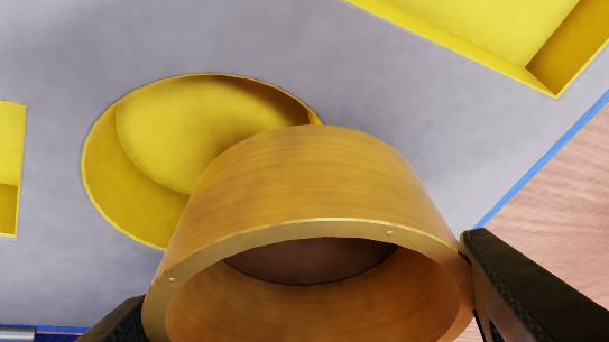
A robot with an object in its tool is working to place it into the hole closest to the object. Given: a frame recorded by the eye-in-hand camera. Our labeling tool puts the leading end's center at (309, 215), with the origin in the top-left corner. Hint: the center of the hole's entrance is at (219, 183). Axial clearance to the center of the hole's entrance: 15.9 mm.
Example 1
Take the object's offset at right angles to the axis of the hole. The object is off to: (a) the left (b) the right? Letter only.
b
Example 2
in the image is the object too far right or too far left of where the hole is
too far right
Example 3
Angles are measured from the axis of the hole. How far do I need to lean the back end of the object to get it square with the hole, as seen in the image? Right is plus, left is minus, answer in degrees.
7°
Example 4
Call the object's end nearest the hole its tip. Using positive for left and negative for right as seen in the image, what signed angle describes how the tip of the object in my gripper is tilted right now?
-7°
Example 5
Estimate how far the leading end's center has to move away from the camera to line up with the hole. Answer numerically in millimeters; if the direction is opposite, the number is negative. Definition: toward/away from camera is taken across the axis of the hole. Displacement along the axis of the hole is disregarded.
2
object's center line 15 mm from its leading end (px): (313, 273)
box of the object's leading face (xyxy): [191, 122, 422, 278]
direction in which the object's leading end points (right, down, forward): [-0.09, -0.68, 0.73]
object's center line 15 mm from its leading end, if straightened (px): (321, 271)
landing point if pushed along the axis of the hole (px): (298, 167)
